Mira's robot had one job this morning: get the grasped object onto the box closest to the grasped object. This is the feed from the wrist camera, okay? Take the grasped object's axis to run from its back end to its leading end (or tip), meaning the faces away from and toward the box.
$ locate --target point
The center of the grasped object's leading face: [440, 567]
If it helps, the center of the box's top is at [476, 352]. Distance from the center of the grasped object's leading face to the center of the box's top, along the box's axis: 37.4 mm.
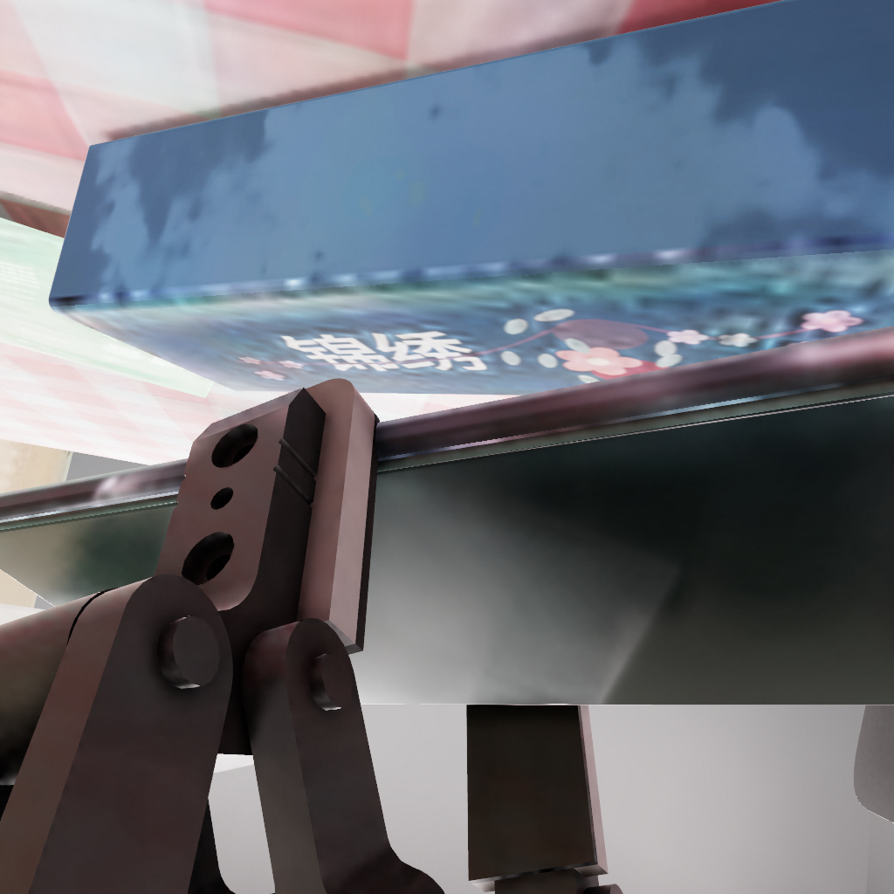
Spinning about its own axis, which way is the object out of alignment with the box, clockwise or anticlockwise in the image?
It's out anticlockwise.
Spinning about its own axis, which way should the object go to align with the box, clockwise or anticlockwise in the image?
It should go clockwise.
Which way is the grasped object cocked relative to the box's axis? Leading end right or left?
Right
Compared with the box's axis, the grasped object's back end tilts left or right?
Left
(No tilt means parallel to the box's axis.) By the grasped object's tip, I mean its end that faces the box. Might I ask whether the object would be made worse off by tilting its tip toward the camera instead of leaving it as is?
No
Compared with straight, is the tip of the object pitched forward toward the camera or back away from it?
The tip is pitched back away from the camera.
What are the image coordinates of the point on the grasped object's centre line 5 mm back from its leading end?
[434, 594]
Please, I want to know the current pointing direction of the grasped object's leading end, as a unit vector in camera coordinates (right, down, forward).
[0.20, -0.77, 0.60]
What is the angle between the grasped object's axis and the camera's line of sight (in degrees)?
61 deg
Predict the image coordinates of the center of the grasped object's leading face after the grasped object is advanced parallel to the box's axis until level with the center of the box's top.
[474, 351]
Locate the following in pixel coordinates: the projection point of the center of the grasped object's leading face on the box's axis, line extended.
[442, 568]
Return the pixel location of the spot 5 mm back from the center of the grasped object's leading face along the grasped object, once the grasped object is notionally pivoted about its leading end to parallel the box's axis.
[435, 598]
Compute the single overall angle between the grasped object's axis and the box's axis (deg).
26 deg
